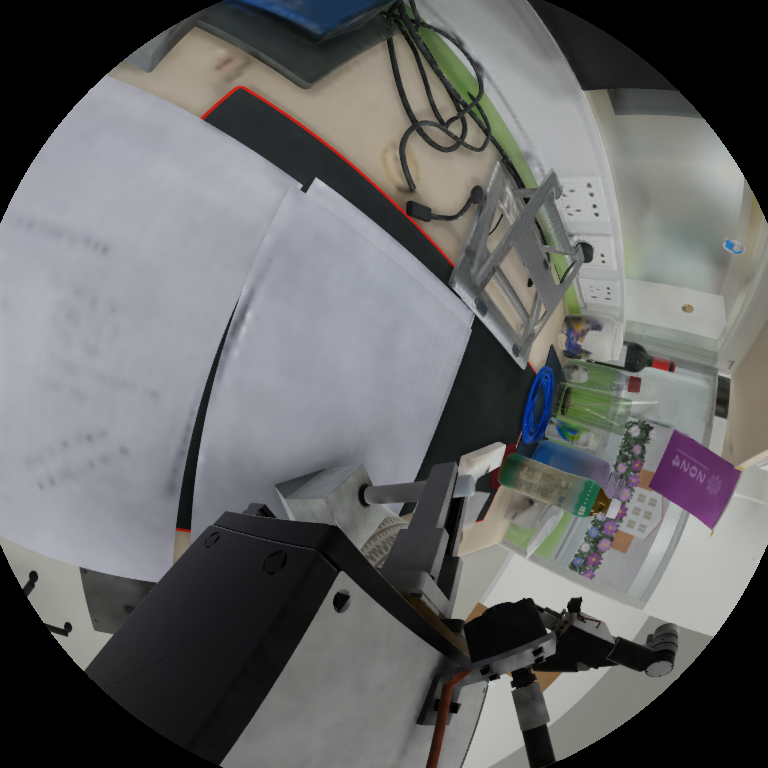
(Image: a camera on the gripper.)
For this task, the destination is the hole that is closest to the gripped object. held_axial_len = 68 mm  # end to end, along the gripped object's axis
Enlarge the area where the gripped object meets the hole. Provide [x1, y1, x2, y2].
[300, 460, 400, 560]
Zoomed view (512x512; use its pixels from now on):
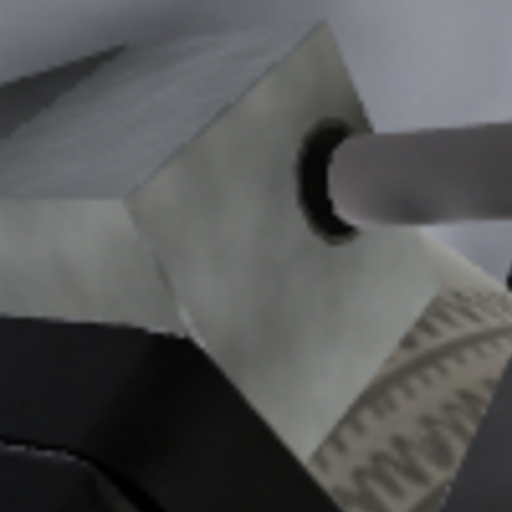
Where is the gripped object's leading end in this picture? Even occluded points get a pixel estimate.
(351, 182)
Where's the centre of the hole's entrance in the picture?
(335, 181)
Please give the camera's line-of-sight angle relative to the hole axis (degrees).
53°
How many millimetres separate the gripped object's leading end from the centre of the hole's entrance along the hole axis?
5.3 mm
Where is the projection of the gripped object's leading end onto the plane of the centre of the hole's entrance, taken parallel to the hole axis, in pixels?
(317, 184)
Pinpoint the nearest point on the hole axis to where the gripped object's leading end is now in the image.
(368, 179)
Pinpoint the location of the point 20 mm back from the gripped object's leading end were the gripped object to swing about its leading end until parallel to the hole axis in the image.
(488, 170)
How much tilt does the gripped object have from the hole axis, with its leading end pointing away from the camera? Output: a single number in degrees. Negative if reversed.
-1
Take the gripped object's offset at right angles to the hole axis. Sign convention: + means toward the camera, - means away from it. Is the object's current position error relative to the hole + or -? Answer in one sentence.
The error is +.
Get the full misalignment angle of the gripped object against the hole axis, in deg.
1°
